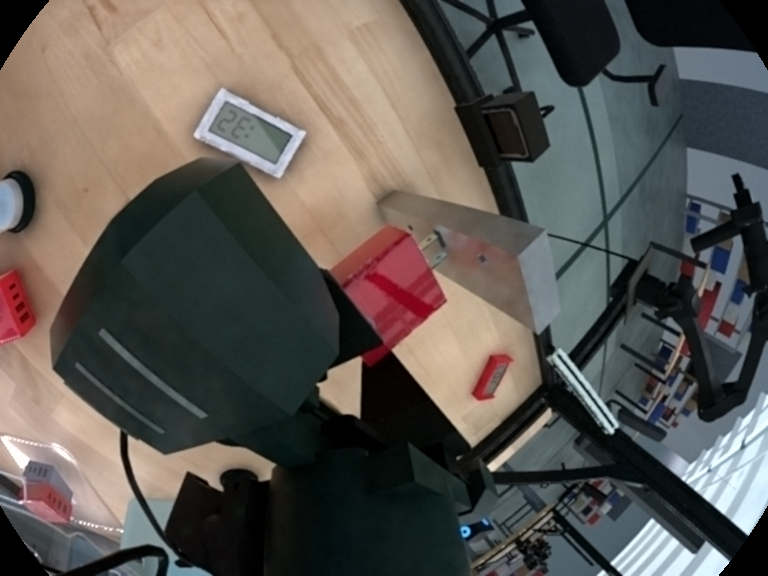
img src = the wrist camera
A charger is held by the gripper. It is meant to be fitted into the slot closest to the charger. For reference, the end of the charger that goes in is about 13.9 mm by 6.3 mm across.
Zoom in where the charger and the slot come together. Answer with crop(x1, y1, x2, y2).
crop(360, 200, 490, 330)
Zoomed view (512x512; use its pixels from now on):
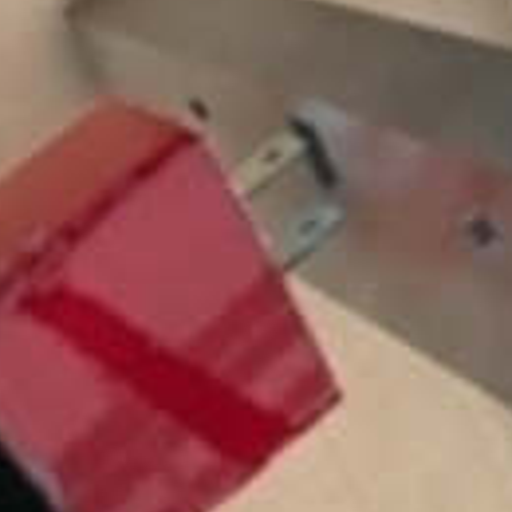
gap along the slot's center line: 3 mm

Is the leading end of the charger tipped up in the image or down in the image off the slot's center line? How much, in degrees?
up, 1 degree
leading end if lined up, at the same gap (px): x=303, y=173

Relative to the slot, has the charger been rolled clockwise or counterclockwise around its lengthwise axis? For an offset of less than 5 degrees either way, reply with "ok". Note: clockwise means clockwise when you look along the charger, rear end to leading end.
ok

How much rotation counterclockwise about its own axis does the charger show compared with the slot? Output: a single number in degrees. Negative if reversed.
0
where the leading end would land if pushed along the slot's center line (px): x=330, y=164
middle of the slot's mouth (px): x=319, y=160
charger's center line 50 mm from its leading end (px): x=33, y=410
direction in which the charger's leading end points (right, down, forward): [0.76, -0.63, 0.14]

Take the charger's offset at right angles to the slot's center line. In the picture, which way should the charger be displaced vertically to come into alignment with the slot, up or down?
Up

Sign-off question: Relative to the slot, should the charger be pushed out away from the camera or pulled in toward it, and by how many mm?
Out away from the camera, 3 mm

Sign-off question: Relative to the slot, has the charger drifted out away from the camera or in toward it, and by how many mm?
In toward the camera, 3 mm
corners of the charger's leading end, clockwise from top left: x=281, y=133, x=308, y=142, x=347, y=221, x=320, y=209
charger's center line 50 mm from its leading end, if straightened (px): x=30, y=408

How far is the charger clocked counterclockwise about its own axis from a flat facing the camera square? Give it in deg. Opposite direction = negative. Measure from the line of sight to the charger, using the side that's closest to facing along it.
-33
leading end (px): x=314, y=177
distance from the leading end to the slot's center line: 3 mm
